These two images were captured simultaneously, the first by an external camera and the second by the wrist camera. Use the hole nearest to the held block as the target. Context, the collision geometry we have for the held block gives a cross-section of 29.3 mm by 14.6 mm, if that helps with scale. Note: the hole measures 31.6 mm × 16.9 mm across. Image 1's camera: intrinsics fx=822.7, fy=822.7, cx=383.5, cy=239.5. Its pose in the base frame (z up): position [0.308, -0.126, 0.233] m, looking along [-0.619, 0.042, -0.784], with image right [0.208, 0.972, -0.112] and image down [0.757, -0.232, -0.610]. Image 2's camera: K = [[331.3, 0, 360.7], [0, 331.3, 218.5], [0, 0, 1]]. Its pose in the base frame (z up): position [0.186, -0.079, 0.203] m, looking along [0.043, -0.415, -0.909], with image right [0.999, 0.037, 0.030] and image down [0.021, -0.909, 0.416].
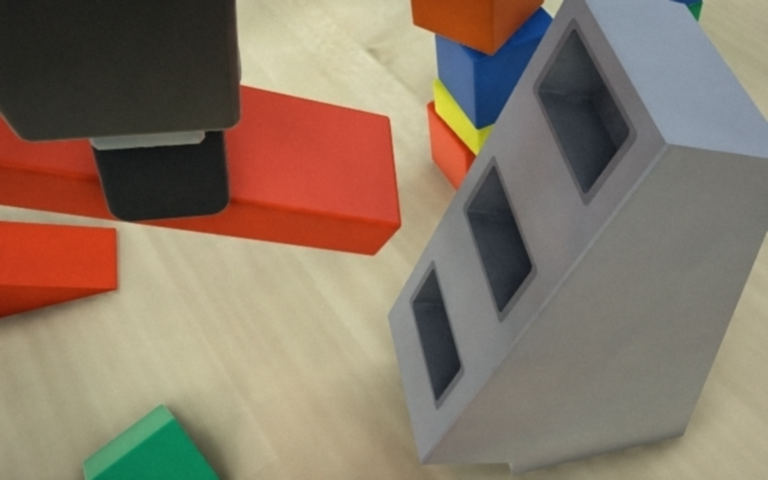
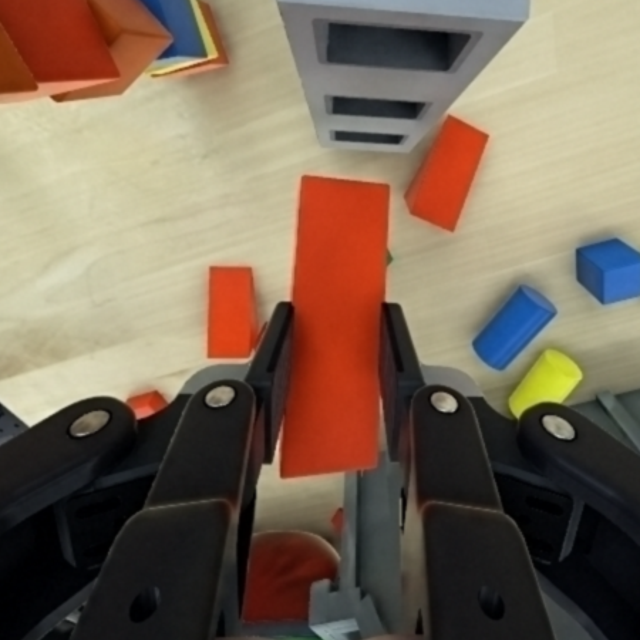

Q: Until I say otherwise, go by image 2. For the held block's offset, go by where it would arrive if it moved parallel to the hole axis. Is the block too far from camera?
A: No

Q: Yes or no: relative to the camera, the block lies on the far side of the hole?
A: No

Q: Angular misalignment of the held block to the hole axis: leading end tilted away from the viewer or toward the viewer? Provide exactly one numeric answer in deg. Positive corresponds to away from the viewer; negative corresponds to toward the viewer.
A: 4

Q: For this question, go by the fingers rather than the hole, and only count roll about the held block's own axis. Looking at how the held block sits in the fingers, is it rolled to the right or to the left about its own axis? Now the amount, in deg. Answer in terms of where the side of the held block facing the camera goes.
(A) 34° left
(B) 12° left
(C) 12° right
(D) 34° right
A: C

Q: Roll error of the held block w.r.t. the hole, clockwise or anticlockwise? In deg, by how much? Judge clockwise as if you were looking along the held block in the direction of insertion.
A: Clockwise, 12°

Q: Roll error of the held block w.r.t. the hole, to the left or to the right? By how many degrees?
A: Right, 12°

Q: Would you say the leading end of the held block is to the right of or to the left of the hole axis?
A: Left

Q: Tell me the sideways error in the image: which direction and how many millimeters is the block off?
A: Left, 10 mm
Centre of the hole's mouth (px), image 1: [496, 237]
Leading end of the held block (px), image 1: [383, 186]
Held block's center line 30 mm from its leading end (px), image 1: [254, 163]
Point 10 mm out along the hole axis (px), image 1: [458, 233]
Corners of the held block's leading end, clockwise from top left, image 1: [391, 114], [403, 227], [375, 258], [365, 150]
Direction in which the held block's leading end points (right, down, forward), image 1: [0.90, 0.13, 0.41]
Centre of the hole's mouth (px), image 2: [376, 108]
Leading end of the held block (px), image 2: [343, 183]
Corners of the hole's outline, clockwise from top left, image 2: [330, 96], [426, 102], [415, 119], [332, 113]
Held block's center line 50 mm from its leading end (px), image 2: [334, 334]
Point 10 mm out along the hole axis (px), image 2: [375, 136]
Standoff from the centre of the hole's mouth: 27 mm
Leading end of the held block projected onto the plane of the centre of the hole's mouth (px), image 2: [347, 104]
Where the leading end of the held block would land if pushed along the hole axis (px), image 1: [489, 197]

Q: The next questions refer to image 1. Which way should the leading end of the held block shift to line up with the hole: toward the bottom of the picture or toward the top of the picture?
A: Down

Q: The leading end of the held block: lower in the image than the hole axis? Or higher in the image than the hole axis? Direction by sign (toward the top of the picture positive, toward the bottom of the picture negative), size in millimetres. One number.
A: 9
